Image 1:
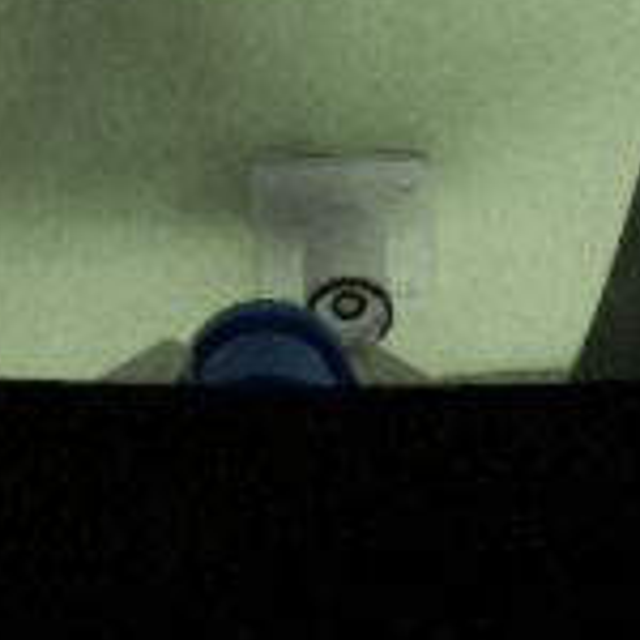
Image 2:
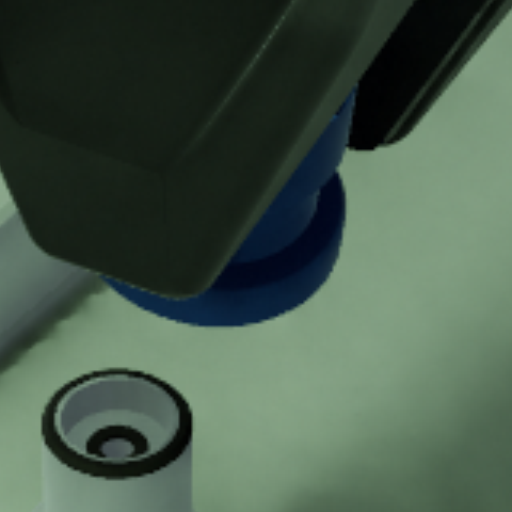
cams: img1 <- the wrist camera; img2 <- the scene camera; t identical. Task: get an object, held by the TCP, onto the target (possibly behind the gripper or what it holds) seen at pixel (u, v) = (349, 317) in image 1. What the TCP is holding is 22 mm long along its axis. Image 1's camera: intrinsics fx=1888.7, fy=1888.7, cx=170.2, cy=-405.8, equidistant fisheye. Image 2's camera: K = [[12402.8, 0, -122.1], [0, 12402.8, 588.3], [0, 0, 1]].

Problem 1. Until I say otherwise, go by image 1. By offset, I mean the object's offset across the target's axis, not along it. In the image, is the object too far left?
Yes

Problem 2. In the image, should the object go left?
No

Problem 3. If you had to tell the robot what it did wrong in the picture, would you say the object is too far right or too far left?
I'd say it's too far left.

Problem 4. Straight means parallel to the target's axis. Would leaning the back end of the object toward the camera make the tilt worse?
Yes

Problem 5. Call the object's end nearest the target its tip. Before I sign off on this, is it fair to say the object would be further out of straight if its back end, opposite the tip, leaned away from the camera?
No

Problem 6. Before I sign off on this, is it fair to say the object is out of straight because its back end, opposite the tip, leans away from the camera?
No
